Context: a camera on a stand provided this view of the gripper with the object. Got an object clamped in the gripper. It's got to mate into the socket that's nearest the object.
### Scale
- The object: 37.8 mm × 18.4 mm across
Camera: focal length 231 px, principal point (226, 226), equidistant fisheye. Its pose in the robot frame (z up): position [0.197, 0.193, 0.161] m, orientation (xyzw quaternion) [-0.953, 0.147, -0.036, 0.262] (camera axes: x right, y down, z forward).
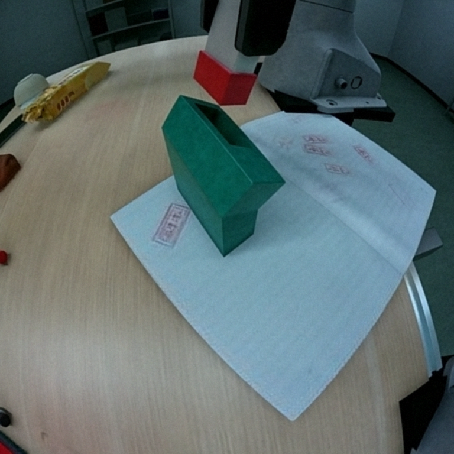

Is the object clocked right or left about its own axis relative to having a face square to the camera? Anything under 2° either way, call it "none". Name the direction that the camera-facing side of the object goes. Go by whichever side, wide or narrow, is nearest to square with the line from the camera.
right

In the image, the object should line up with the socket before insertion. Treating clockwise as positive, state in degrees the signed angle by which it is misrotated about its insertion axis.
+5°

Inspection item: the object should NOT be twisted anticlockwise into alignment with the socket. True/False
False

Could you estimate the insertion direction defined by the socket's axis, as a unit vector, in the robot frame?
[-0.59, 0.00, -0.81]

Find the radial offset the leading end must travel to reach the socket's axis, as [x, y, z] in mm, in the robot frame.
[7.4, -14.2, -5.4]

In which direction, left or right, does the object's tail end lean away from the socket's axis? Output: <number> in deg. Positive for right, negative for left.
-16

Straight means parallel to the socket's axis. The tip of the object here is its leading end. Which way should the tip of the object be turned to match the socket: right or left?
Left

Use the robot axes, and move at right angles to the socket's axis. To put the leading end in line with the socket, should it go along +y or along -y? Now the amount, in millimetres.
-y, 14.2 mm

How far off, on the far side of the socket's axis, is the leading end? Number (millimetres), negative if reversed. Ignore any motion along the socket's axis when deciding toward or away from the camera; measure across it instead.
7.8

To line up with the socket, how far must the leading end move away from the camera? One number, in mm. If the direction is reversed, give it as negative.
-7.8

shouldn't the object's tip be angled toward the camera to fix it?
yes

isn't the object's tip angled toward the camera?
no
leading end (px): (218, 90)
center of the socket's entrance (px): (223, 124)
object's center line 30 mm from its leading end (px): (231, 47)
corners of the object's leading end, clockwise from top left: (192, 78), (216, 78), (246, 105), (219, 106)
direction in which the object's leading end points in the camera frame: [-0.27, 0.50, 0.82]
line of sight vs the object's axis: 66°
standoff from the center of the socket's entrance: 14.8 mm
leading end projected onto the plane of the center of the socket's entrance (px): (205, 108)
